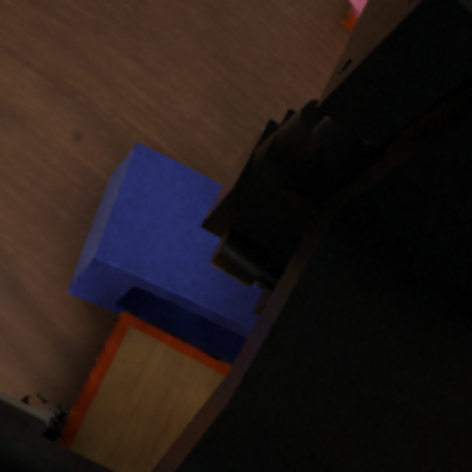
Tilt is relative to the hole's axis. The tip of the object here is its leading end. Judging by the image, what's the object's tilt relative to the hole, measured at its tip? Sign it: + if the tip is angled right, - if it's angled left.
9°

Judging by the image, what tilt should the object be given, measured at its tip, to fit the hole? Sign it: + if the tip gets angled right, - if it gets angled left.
-9°

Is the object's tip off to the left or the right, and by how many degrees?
The right, 9°

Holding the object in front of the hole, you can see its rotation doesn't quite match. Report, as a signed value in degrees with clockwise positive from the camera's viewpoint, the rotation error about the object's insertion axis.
-10 degrees

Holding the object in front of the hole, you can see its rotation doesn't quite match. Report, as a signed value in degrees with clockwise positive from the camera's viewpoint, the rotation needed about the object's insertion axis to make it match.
+10 degrees

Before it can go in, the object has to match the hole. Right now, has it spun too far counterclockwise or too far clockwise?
counterclockwise
